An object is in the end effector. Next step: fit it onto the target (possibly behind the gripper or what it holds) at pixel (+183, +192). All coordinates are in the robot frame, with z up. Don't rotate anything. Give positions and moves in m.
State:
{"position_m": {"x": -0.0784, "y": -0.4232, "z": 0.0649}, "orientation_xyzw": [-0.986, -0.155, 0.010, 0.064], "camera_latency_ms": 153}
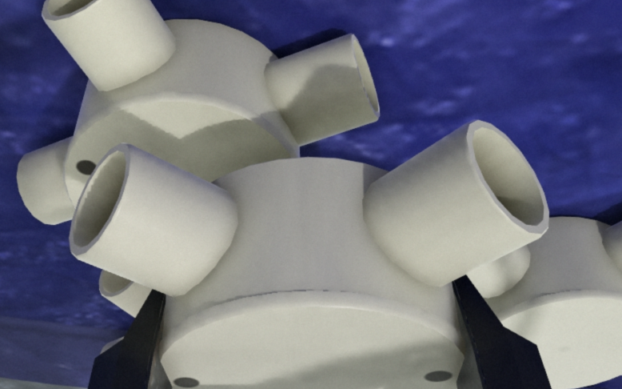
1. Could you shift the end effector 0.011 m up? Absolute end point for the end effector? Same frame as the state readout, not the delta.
{"x": -0.0784, "y": -0.4232, "z": 0.0759}

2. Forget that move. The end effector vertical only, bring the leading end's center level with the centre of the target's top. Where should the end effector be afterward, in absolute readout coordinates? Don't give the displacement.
{"x": -0.0784, "y": -0.4232, "z": 0.0413}
